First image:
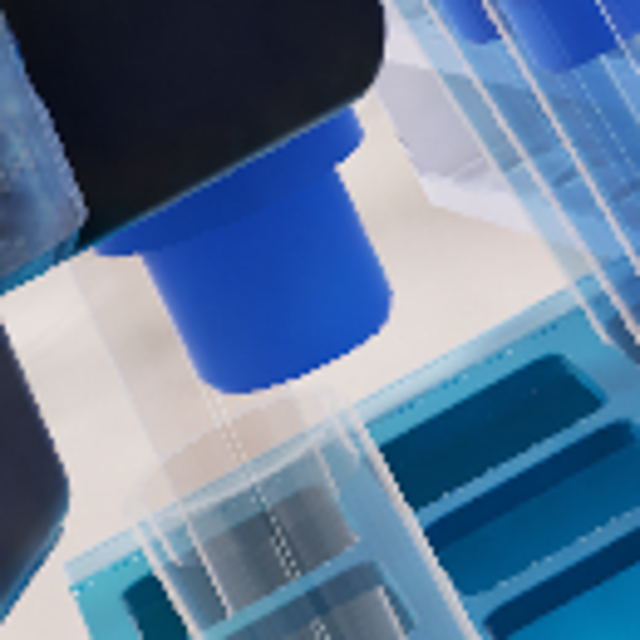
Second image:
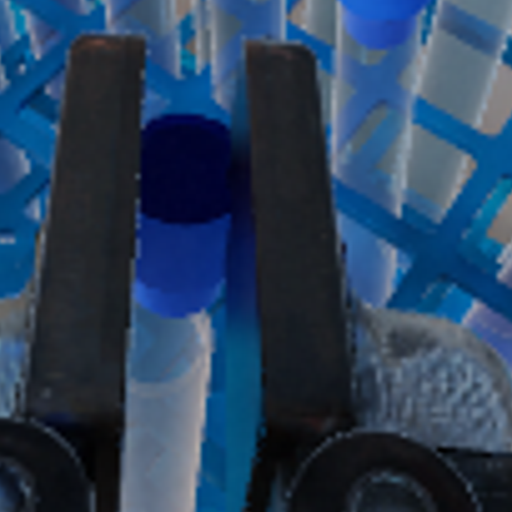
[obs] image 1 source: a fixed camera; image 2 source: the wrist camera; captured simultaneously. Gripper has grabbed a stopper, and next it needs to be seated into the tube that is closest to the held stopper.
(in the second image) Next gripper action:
Tilt the stopper's upper end 4° to the near side, pivoting on its lower end. Shift the stopper 0.2 cm left and 0.5 cm to the near side. Then guide it straight in.
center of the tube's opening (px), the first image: (234, 453)
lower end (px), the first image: (304, 351)
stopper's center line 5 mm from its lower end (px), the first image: (259, 255)
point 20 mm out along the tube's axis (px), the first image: (20, 75)
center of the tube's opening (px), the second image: (154, 335)
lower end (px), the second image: (175, 279)
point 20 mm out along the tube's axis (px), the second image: (159, 232)
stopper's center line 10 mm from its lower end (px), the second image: (180, 221)
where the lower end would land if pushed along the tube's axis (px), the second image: (174, 290)
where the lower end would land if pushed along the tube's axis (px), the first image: (326, 392)
